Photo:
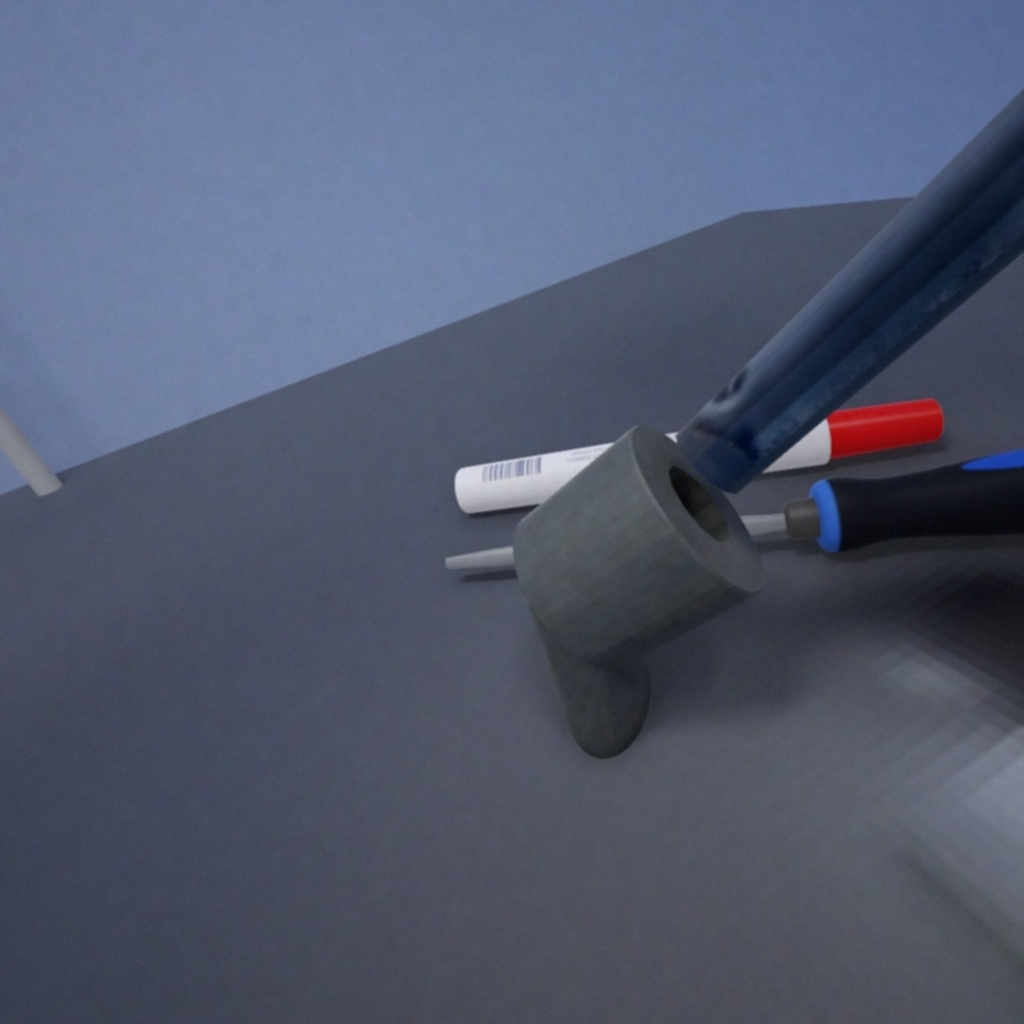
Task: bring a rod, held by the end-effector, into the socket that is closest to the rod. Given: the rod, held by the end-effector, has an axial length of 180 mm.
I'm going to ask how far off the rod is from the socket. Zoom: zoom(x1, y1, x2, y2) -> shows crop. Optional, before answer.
zoom(474, 70, 1024, 620)
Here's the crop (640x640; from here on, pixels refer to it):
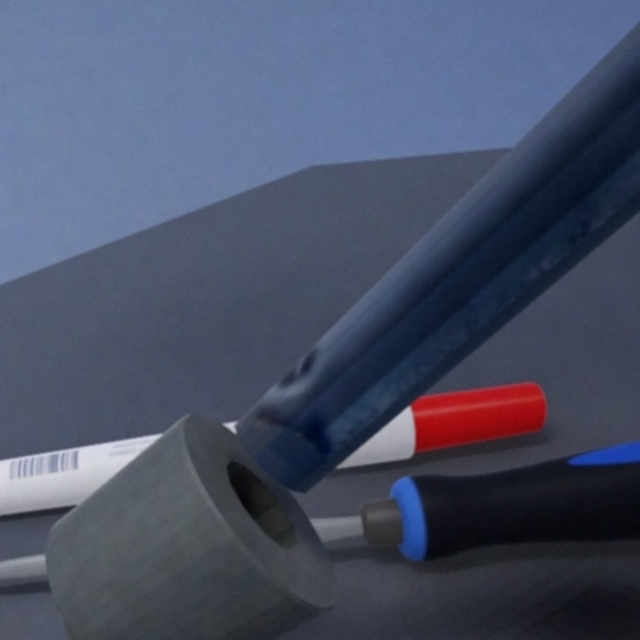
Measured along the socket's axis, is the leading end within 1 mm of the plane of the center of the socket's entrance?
No
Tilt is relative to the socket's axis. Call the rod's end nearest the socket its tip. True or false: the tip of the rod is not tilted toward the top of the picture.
True
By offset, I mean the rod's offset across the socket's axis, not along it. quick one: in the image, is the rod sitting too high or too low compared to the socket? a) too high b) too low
a
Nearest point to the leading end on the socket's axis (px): (292, 484)
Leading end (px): (271, 456)
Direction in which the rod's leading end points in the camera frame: [-0.55, 0.63, 0.55]
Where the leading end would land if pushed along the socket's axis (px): (243, 476)
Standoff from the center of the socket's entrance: 5 mm
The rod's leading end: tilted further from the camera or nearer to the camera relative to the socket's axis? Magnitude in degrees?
Further, 4°
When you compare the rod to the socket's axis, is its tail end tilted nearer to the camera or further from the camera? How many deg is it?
Nearer, 4°
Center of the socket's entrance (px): (262, 504)
